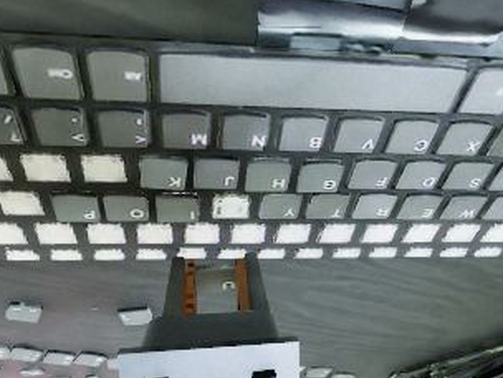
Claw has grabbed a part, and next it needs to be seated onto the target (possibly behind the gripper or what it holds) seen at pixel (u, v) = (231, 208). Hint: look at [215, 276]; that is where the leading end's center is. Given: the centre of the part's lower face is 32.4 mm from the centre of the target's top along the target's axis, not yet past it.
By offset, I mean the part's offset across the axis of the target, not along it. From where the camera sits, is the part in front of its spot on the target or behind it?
in front

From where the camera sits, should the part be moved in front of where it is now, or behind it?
behind

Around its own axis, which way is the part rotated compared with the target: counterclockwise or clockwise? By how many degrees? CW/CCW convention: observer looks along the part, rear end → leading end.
4 degrees counterclockwise

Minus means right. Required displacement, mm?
-7 mm

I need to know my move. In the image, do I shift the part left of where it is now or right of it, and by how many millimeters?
Right of it, 7 mm

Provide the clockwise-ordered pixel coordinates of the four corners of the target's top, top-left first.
[214, 197], [251, 197], [248, 219], [213, 219]

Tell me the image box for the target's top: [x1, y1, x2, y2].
[213, 197, 251, 219]

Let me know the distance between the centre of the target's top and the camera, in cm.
19.9 cm

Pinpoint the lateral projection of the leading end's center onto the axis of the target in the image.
[236, 282]

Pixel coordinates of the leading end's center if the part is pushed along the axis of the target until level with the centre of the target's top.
[213, 201]
